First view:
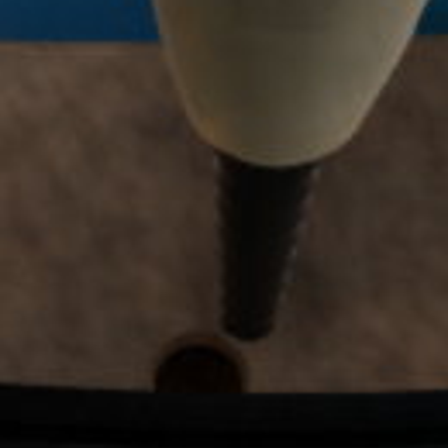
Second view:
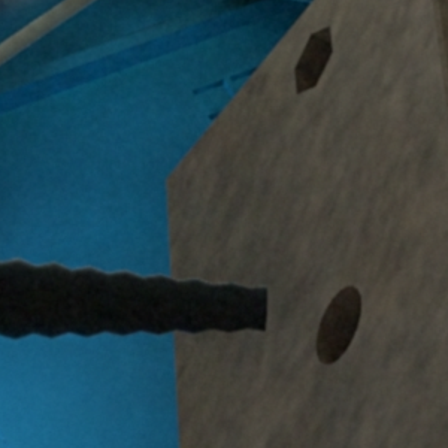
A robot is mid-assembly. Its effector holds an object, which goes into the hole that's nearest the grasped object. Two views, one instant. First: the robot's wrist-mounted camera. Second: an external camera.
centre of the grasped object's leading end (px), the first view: (248, 318)
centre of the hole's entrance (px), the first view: (199, 378)
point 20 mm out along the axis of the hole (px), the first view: (200, 372)
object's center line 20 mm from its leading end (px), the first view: (260, 220)
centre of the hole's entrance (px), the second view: (338, 325)
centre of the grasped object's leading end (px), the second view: (265, 308)
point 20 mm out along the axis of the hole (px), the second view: (213, 276)
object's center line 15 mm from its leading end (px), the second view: (157, 304)
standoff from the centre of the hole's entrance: 7.1 mm
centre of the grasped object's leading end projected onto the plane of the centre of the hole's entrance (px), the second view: (309, 325)
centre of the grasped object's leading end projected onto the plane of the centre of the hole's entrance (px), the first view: (246, 322)
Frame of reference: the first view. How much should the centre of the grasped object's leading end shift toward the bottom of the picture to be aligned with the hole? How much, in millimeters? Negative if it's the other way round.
6.9
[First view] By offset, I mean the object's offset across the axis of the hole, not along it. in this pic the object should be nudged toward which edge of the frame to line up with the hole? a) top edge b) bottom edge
b
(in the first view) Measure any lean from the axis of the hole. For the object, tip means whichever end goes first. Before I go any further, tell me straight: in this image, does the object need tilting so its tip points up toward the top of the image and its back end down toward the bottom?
Yes
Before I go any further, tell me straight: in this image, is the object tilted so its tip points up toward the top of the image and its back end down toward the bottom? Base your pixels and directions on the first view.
No
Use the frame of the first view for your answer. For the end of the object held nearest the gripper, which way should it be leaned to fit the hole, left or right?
left
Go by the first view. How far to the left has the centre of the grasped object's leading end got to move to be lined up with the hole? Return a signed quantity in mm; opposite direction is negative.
5.3
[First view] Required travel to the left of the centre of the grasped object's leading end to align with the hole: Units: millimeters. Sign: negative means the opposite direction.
5.3
